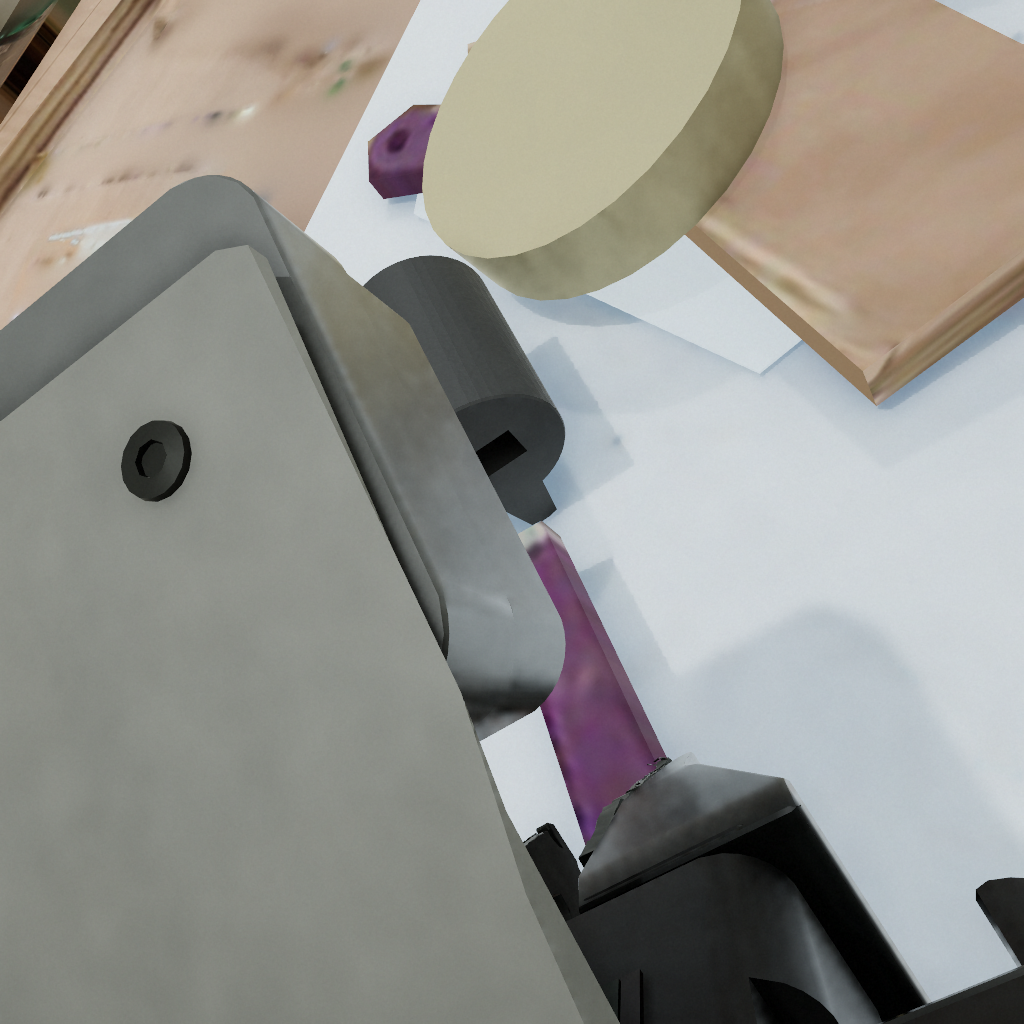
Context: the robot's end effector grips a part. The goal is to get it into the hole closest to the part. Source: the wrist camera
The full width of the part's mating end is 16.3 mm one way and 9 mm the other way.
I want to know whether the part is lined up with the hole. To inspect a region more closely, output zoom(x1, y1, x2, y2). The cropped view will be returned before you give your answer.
zoom(290, 320, 710, 740)
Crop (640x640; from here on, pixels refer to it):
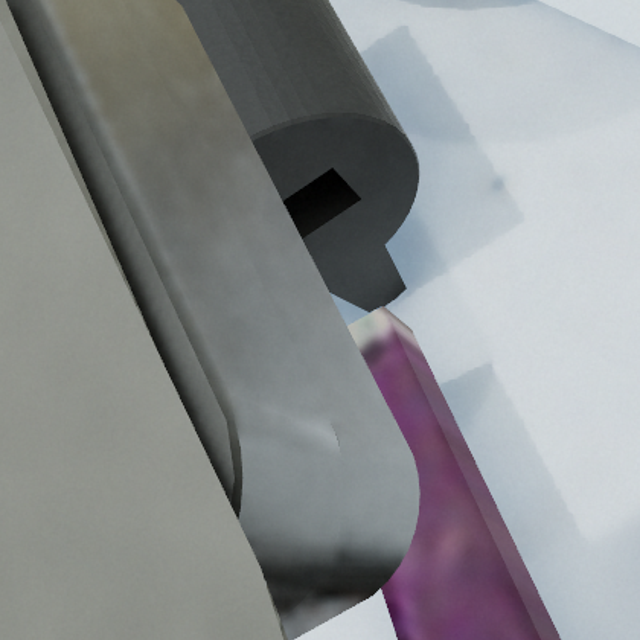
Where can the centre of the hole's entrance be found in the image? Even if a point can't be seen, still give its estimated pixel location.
(299,215)
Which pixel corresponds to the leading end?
(356,337)
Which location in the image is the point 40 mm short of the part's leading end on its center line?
(454,583)
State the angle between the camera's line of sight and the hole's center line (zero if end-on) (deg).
52°
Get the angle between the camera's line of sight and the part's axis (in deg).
57°
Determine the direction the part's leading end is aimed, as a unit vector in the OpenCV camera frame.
[-0.30, -0.76, 0.57]
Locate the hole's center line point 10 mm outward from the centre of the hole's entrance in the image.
(323,265)
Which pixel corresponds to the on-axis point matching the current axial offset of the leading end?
(342,305)
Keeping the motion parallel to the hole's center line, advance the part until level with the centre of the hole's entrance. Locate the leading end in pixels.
(314,249)
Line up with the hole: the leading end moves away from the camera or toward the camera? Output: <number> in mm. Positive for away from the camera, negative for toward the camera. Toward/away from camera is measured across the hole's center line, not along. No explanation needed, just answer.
-9.3
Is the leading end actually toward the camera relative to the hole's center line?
No
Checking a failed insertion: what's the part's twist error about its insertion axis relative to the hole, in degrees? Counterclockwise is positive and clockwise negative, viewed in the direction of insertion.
3°
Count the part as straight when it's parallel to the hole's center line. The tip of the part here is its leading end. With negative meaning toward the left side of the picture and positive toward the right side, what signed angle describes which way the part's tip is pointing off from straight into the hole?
+3°
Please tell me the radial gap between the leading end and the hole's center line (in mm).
9.3 mm
